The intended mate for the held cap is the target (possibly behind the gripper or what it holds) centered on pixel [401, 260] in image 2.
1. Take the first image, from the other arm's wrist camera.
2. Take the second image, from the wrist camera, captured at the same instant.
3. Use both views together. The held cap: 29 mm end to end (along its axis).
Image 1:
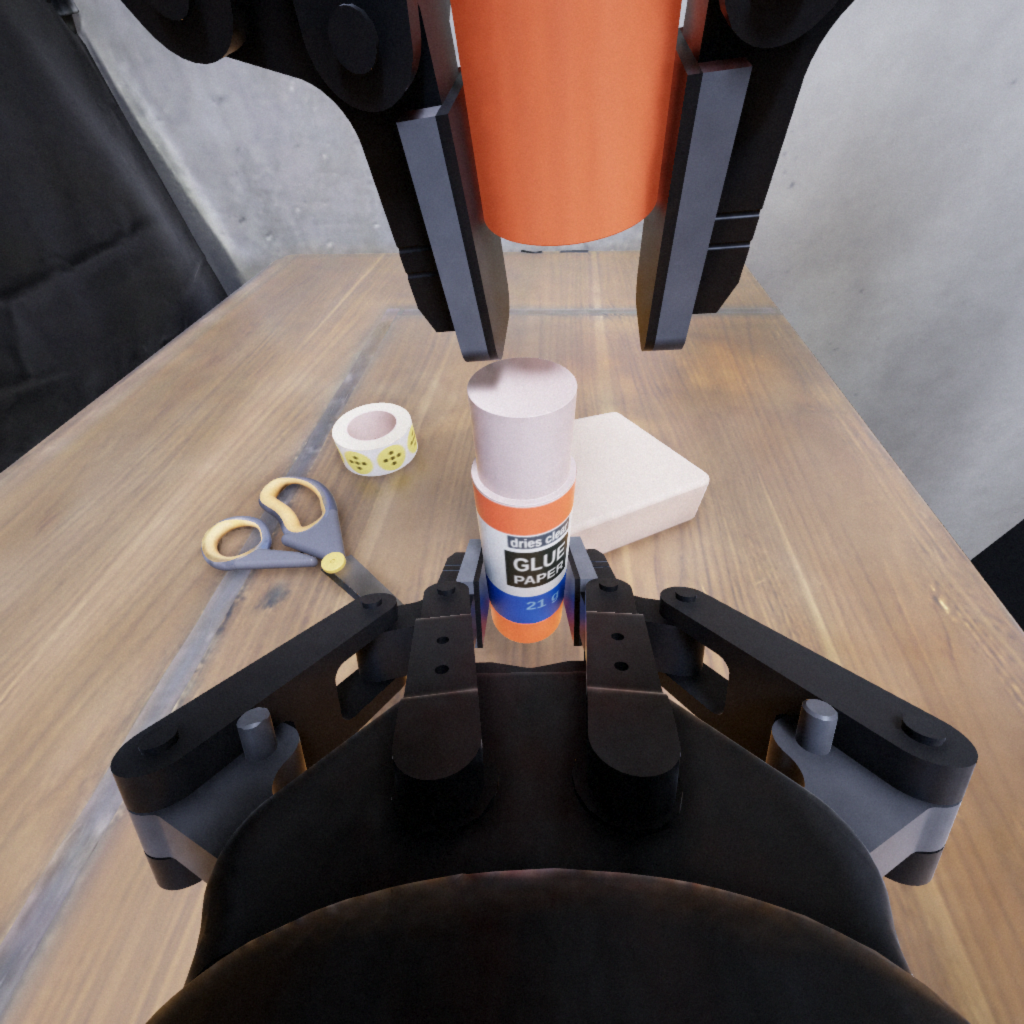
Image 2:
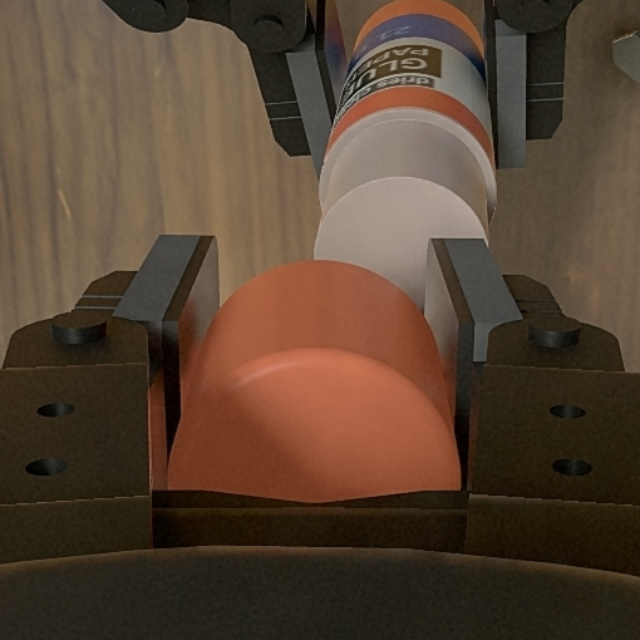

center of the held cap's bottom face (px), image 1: [568, 203]
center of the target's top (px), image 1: [521, 384]
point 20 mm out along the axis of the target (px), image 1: [519, 286]
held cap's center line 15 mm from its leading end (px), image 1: [565, 71]
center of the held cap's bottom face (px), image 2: [320, 375]
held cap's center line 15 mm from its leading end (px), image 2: [317, 429]
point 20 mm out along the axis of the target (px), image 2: [395, 328]
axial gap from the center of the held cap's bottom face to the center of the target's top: 32.4 mm
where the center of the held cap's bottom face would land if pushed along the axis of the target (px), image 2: [342, 257]
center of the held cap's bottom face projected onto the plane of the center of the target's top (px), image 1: [558, 385]
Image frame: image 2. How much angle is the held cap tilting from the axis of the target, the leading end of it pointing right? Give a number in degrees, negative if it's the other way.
-3
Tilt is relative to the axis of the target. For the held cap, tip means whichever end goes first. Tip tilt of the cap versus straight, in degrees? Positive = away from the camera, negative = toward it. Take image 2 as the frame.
+9°
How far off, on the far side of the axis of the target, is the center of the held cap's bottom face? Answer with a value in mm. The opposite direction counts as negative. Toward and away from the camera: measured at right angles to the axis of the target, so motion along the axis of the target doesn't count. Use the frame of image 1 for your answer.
-0.5
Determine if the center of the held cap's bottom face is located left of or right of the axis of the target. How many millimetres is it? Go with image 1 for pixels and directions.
7.9 mm right
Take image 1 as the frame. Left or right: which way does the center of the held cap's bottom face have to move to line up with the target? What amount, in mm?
7.9 mm left
